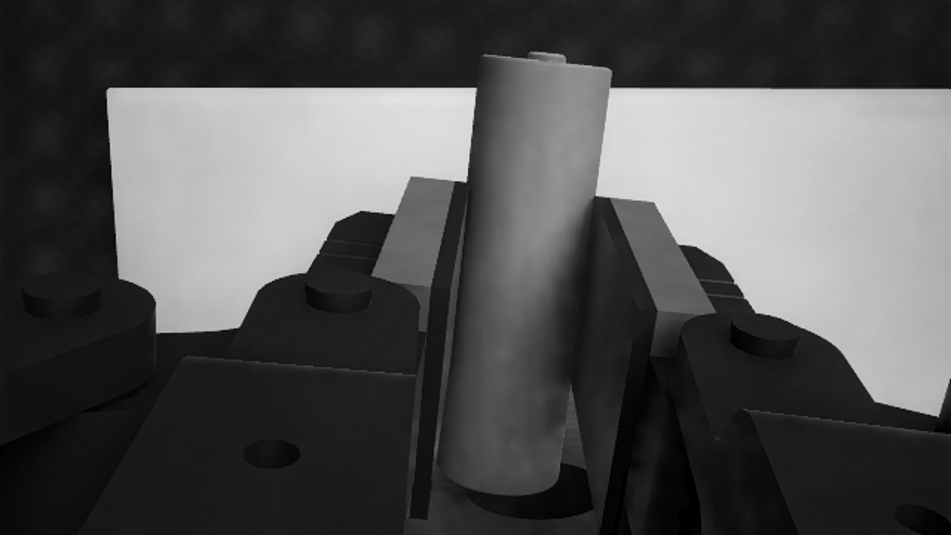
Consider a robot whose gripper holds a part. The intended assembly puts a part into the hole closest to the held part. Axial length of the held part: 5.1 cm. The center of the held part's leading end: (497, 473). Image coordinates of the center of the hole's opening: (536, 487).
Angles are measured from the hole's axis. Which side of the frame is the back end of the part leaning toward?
Right

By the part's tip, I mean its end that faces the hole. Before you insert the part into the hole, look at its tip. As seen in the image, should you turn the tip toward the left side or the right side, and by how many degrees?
The right side, 6.5 degrees

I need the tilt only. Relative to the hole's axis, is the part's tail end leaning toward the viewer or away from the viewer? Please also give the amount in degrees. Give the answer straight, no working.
0.8 degrees toward
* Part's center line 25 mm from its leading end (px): (520, 276)
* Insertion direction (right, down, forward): [0.01, 0.98, 0.19]
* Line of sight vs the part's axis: 66.9 degrees
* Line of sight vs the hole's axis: 66.9 degrees
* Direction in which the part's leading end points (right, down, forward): [-0.11, 0.97, 0.20]
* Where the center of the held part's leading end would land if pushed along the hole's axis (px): (497, 485)
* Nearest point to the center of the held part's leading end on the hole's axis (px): (536, 475)
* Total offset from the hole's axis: 4.9 mm
